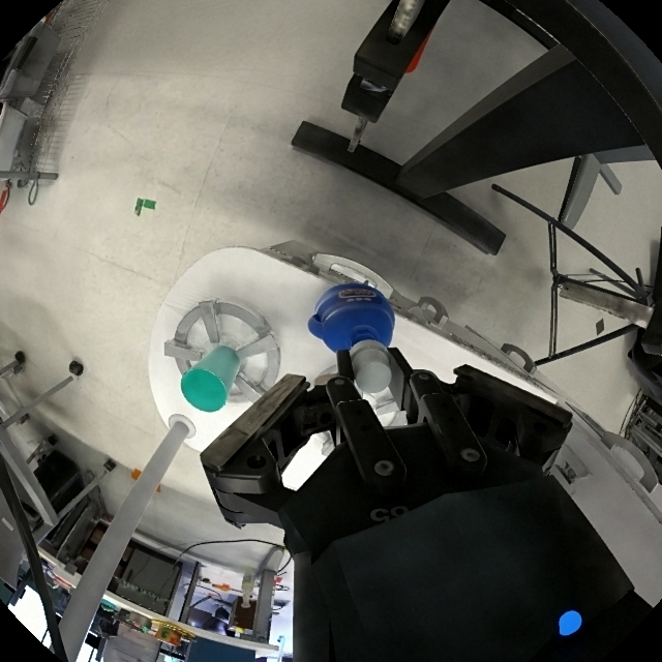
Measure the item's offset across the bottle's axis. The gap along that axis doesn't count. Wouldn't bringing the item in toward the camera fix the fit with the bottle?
No
